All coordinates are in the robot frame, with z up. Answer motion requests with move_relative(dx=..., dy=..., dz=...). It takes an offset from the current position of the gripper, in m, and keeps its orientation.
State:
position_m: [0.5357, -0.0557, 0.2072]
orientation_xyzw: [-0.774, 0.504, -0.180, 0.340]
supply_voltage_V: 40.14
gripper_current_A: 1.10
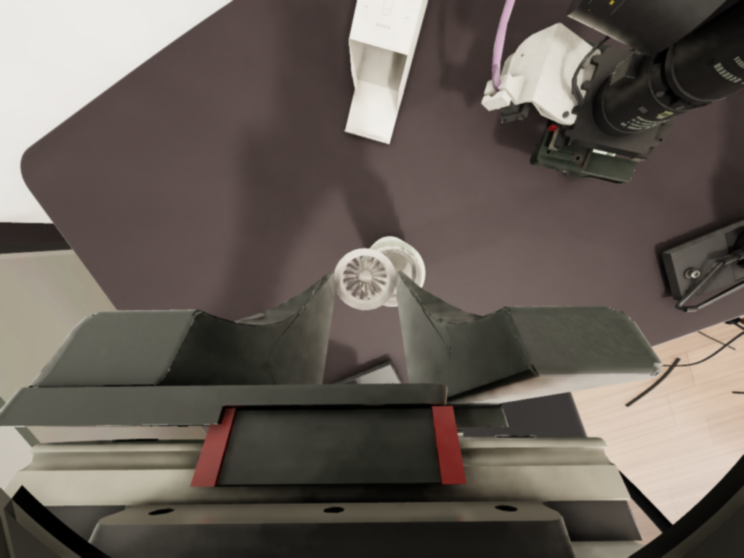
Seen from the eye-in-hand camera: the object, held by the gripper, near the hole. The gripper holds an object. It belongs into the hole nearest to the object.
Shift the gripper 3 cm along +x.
move_relative(dx=0.0300, dy=0.0000, dz=0.0000)
